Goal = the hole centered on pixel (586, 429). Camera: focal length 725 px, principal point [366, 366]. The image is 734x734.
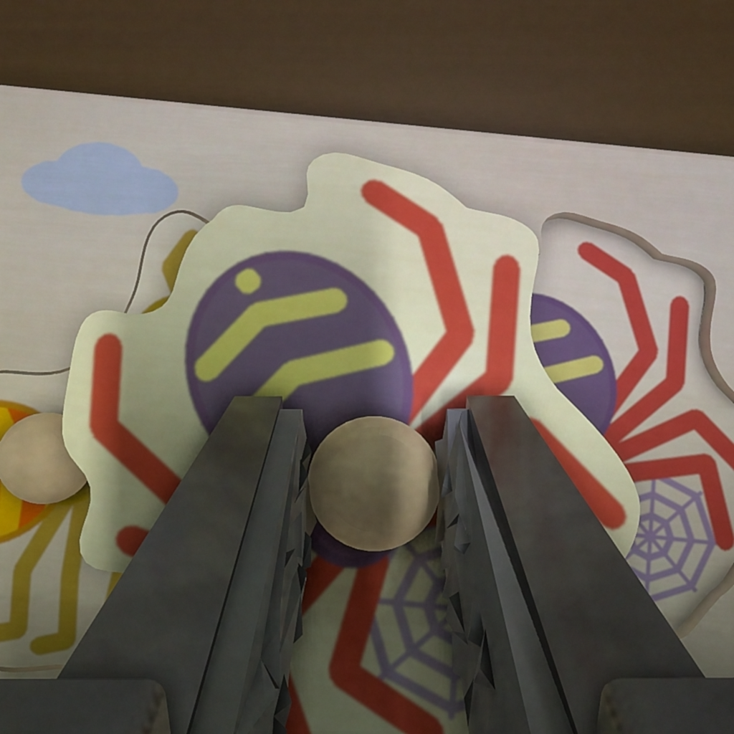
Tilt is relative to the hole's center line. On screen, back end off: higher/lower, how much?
Higher, 4°
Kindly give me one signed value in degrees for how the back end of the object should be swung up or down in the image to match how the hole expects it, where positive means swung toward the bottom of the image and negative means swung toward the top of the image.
+4°
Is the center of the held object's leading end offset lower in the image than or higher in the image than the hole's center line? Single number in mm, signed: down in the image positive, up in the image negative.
+2.3
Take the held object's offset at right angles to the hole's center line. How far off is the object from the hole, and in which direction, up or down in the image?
2.3 mm down
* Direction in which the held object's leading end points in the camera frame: [-0.01, 0.16, 0.99]
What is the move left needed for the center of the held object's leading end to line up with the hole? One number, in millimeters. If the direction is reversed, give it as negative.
-34.8
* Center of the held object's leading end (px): [356, 447]
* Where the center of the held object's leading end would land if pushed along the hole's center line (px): [356, 444]
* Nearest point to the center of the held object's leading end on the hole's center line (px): [669, 427]
